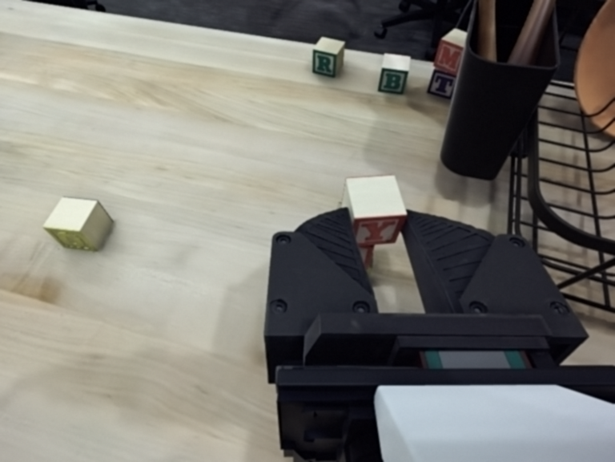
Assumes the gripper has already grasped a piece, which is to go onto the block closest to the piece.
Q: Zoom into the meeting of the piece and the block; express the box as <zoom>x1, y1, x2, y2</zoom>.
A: <zoom>310, 170, 430, 290</zoom>
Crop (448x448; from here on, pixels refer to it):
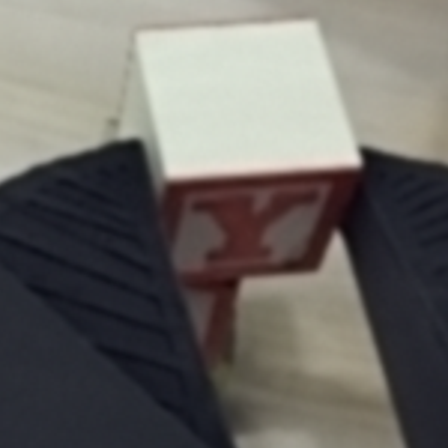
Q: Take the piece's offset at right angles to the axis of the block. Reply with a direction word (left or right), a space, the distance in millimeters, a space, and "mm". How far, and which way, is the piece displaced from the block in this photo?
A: right 7 mm
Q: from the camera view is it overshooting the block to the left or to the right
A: to the right
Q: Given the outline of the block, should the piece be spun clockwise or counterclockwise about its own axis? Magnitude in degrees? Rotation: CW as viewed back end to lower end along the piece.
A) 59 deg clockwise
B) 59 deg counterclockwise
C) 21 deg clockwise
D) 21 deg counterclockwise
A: C
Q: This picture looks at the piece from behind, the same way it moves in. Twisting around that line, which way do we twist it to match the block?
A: Clockwise.
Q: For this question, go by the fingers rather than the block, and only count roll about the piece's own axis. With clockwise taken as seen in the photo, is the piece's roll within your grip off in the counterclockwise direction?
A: Yes
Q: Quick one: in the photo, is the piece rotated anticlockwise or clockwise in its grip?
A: It's rotated anticlockwise in its grip.
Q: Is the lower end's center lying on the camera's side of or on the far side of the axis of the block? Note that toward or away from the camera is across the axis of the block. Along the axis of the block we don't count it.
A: camera's side
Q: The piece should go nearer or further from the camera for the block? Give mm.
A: Further, 2 mm.
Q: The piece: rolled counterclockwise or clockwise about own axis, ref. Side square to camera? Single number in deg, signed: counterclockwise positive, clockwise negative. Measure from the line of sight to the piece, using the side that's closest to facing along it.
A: 24
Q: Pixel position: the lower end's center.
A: (213, 204)
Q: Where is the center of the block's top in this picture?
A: (170, 199)
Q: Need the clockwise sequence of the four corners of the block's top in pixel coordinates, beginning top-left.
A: (106, 116), (267, 150), (240, 289), (67, 250)
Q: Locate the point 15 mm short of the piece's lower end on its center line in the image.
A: (228, 151)
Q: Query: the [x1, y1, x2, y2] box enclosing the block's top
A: [67, 116, 267, 289]
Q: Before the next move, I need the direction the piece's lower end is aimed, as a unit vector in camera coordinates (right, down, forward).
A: [-0.02, 0.56, 0.83]
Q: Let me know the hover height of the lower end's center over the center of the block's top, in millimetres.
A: 4
